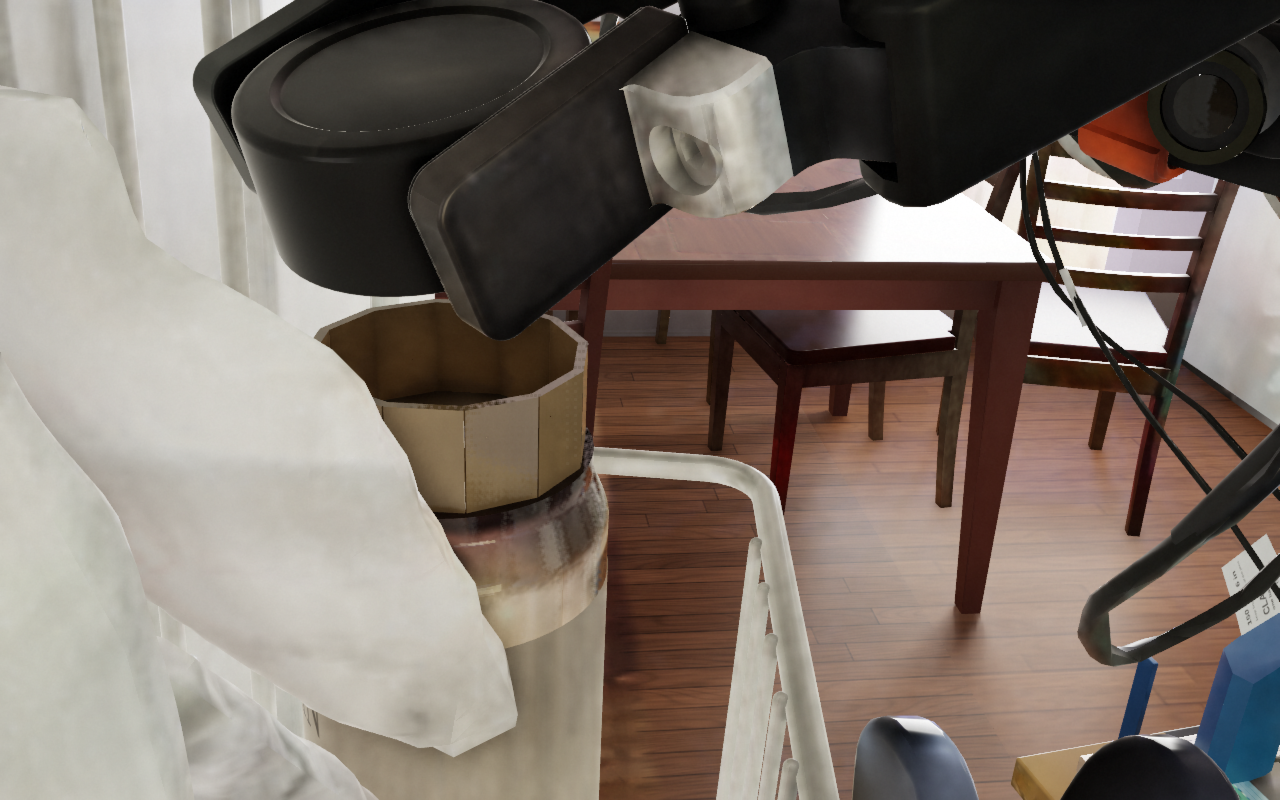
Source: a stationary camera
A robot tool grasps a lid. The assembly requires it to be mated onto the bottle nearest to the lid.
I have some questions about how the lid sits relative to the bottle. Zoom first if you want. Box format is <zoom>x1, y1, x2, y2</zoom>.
<zoom>140, 30, 660, 550</zoom>
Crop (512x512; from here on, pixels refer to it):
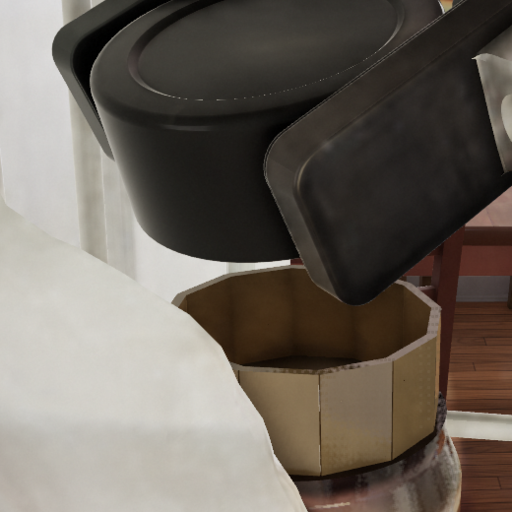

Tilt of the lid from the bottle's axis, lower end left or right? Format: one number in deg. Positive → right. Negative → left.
12

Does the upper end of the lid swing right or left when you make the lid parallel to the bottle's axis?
right

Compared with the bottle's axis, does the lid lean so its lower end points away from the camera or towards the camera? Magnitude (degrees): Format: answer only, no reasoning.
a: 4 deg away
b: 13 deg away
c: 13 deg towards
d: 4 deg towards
b

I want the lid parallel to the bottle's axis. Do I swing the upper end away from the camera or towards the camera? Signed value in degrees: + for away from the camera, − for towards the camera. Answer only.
13

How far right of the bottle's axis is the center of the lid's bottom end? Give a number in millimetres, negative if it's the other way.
0

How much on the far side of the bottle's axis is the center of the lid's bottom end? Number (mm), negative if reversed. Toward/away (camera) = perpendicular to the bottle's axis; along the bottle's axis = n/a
0

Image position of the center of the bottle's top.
(304, 313)

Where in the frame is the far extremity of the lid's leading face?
(292, 94)

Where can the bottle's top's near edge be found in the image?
(304, 373)

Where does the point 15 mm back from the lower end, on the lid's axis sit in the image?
(273, 61)

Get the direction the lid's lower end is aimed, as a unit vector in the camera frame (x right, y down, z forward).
[0.12, 0.77, 0.62]

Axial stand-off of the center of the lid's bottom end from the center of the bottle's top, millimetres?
21 mm

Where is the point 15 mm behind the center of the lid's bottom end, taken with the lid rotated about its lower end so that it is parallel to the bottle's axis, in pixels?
(299, 51)

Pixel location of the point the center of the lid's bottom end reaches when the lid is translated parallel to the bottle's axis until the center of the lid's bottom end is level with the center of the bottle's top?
(302, 311)
